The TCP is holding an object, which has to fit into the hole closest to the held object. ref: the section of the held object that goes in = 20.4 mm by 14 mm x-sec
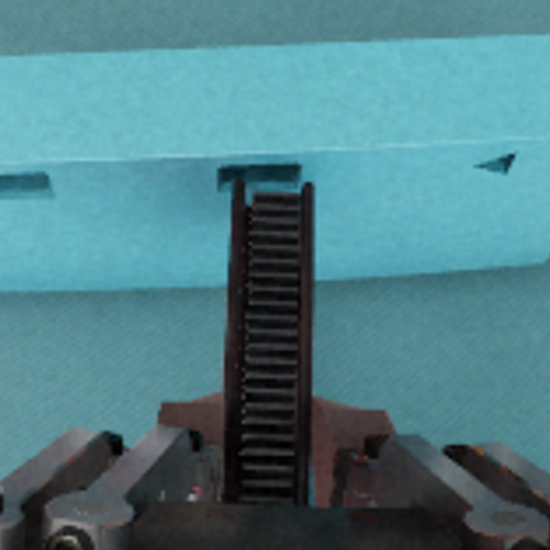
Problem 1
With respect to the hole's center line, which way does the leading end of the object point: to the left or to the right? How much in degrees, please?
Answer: 5.7° right
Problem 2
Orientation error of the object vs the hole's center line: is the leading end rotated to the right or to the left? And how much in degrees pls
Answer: 5.7° right
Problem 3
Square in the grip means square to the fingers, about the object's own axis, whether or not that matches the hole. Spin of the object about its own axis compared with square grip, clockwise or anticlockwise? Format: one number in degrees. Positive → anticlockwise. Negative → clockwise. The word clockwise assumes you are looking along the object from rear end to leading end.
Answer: -1.0
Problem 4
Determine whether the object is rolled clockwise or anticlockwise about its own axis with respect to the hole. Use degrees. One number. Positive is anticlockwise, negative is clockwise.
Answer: -1.3
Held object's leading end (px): [272, 190]
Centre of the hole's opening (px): [259, 178]
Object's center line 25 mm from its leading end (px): [269, 282]
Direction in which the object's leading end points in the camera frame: [0.07, -0.83, 0.56]
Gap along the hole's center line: 4 mm
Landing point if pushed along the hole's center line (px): [271, 176]
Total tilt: 5.7°
